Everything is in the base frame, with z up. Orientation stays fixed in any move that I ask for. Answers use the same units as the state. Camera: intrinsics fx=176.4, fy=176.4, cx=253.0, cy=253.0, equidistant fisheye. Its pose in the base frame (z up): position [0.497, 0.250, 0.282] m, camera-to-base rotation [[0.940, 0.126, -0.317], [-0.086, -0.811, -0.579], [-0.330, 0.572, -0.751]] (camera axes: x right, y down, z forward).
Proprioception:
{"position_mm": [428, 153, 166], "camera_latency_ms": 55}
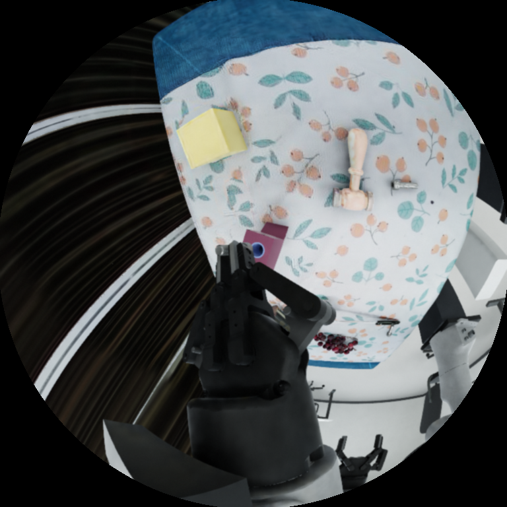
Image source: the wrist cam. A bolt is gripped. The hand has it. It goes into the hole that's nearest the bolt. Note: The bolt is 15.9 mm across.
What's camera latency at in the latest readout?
55 ms
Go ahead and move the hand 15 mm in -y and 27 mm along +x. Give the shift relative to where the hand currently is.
[27, -15, 0]
